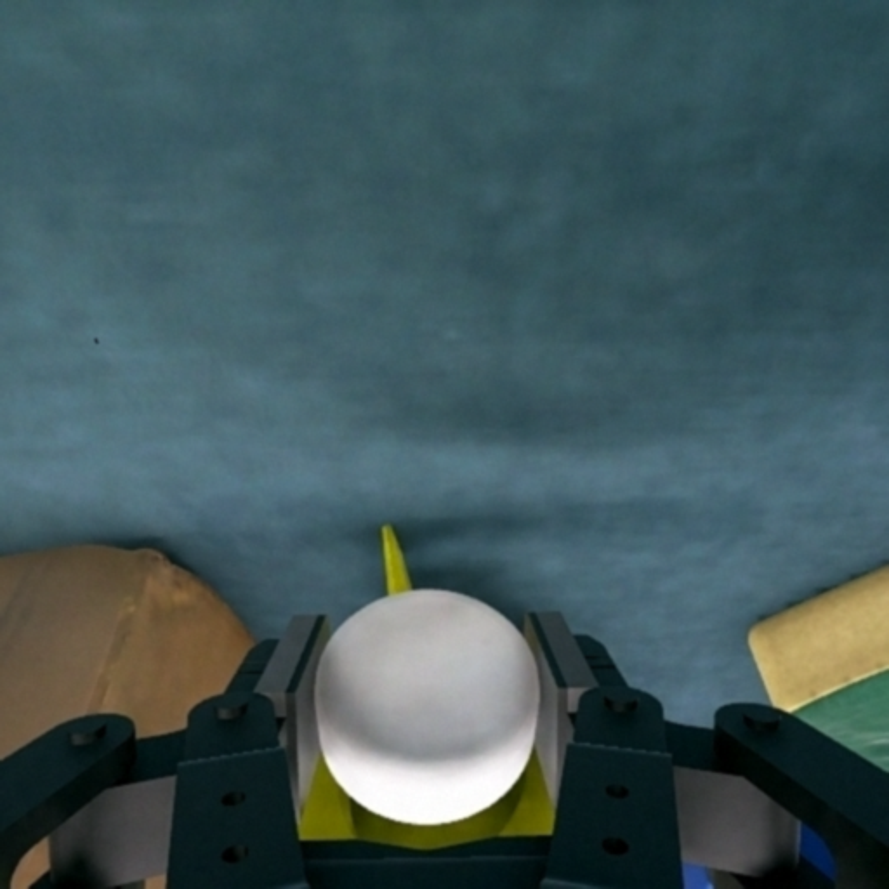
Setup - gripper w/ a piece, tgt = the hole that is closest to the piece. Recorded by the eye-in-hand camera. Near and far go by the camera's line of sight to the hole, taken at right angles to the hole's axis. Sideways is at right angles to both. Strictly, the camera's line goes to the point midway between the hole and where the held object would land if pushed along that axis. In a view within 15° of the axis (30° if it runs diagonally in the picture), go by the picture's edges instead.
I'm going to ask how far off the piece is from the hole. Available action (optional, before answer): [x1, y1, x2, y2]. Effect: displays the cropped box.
[280, 459, 710, 889]
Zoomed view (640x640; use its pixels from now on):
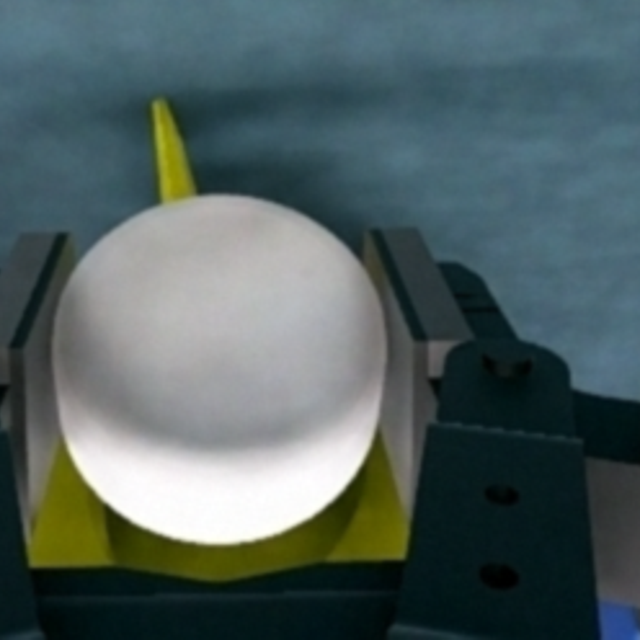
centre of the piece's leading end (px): [219, 382]
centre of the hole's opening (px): [224, 454]
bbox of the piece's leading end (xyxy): [59, 252, 379, 544]
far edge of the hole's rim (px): [169, 342]
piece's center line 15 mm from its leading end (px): [219, 312]
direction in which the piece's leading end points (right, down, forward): [-0.02, 0.78, 0.62]
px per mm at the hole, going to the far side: 6.5
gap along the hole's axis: 24.9 mm
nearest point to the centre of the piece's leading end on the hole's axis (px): [181, 371]
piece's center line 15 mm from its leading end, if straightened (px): [190, 322]
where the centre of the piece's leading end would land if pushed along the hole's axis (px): [259, 465]
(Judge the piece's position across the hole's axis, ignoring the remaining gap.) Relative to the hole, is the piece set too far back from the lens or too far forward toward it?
Too far forward toward the lens, 4.2 mm.
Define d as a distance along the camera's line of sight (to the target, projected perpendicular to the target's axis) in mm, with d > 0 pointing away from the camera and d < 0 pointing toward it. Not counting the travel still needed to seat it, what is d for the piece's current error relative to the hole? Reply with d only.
-4.2
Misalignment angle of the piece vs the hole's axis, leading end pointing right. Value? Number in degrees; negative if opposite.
-14
